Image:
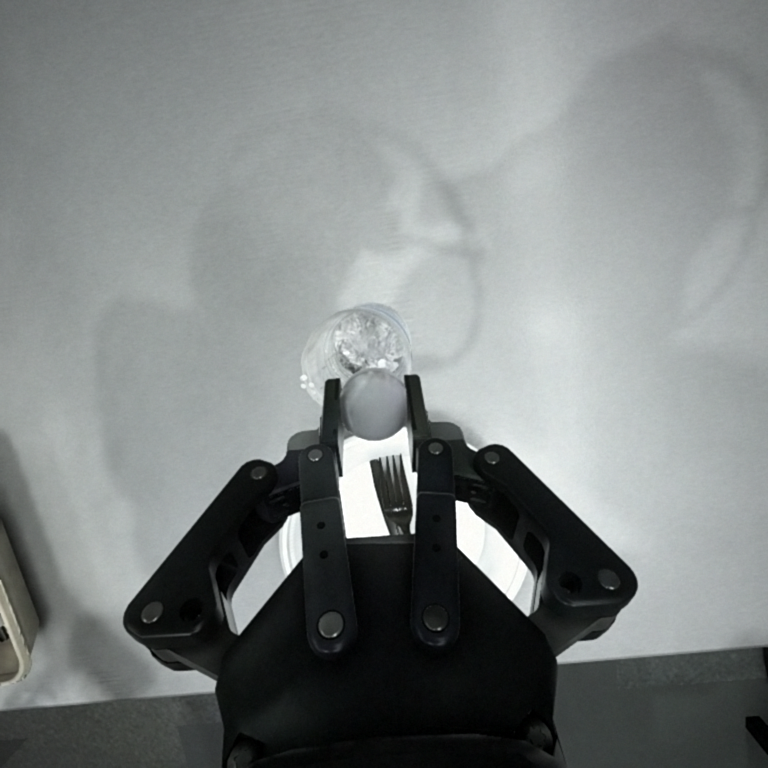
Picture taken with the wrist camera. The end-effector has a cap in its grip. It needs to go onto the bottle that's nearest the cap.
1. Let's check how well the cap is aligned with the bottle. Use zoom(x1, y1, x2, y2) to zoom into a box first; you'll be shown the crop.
zoom(250, 270, 460, 480)
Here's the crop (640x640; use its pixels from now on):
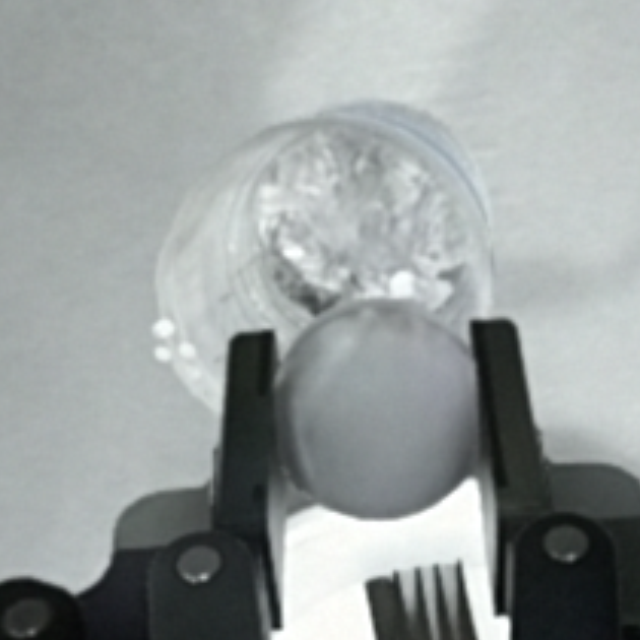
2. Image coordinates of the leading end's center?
[378, 398]
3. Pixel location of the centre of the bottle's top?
[290, 340]
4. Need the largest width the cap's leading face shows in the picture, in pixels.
209 px
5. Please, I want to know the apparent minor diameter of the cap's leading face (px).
202 px
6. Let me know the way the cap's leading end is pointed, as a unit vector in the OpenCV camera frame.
[-0.02, -0.18, 0.98]
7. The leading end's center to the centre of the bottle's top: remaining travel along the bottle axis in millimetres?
Hard to tell when looking along the axis: roughly 1 to 22 mm. A side view would settle it.
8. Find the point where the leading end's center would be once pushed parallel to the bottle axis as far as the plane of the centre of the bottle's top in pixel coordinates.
[381, 387]
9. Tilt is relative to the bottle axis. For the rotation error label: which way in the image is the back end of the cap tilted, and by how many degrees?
Right, 4°
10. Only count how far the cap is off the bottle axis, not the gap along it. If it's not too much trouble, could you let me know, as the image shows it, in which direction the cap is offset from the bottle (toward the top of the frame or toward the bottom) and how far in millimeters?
Toward the bottom of the frame, 6.9 mm
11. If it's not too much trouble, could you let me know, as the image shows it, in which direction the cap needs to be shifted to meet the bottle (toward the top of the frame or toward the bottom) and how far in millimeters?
Toward the top of the frame, 6.9 mm
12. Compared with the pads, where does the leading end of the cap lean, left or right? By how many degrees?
0 degrees
